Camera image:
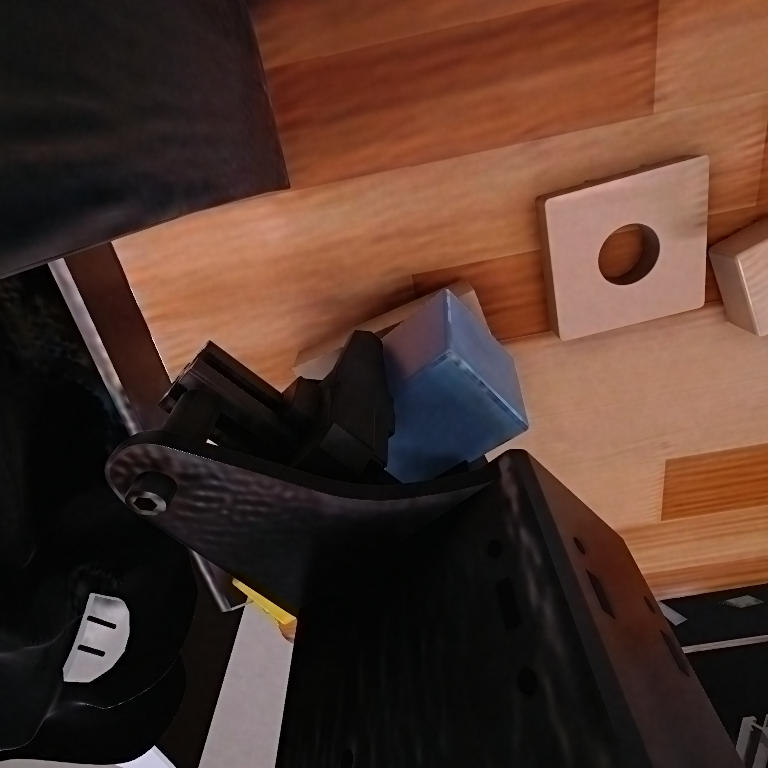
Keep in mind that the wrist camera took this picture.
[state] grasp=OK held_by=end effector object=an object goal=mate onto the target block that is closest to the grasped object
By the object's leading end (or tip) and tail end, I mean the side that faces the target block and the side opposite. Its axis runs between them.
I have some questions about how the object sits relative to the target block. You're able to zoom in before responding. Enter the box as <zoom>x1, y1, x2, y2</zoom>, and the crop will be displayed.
<zoom>150, 130, 560, 540</zoom>
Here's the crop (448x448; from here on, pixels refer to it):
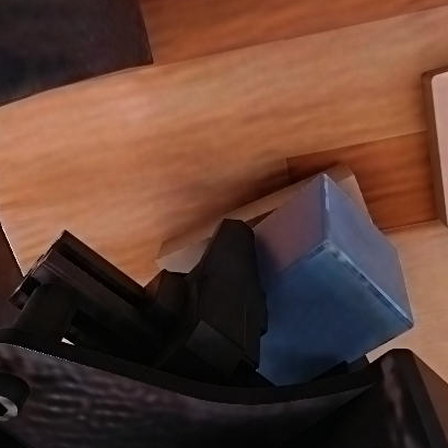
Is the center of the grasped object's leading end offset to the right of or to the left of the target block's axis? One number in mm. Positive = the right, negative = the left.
-1
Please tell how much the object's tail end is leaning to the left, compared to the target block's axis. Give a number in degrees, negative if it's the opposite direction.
7
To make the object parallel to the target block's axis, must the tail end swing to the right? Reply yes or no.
Yes
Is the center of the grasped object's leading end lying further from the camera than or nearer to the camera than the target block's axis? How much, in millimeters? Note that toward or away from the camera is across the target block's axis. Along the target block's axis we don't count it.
0 mm
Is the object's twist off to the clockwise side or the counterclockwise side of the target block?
counterclockwise
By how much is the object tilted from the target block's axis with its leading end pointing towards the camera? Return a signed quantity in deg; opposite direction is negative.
11
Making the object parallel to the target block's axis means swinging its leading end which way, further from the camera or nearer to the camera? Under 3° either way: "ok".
Further
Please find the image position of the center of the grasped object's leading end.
(271, 277)
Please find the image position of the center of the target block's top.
(272, 262)
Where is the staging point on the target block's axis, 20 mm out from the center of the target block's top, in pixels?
(275, 295)
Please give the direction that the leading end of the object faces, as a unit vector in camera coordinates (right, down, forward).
[0.09, -0.61, 0.79]
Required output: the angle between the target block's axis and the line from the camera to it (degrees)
24°
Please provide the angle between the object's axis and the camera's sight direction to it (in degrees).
38°
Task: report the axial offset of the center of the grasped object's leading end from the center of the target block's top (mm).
10 mm
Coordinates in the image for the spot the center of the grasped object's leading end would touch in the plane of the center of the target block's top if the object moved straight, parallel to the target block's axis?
(270, 261)
